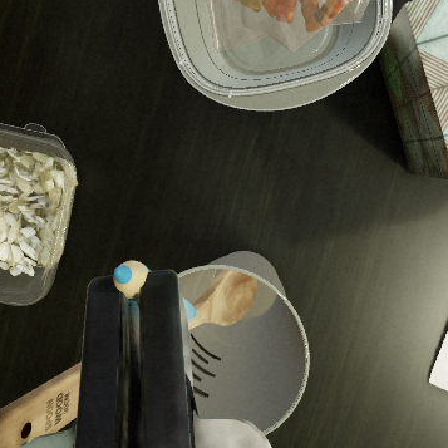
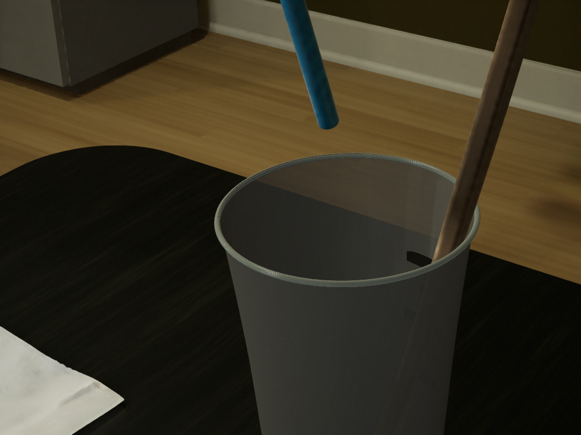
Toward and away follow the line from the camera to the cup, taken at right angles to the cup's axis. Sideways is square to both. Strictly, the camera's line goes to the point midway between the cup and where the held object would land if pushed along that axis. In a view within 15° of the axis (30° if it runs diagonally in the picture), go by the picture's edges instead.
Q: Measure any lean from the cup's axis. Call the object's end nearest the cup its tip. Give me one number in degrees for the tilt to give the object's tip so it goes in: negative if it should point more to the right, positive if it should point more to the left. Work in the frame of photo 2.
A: +11°

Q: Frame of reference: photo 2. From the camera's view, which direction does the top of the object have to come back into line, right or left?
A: Right

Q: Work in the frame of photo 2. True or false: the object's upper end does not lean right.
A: true

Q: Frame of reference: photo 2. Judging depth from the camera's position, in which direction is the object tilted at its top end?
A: Toward the camera's position

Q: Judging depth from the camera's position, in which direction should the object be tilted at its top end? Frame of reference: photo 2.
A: Away from the camera's position

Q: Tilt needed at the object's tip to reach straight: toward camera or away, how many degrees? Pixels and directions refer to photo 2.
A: Toward, 15°

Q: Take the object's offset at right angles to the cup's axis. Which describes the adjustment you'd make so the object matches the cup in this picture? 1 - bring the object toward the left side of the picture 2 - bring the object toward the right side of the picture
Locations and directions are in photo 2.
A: 2

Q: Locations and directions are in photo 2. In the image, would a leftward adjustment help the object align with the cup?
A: No

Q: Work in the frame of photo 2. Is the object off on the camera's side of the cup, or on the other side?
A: the camera's side
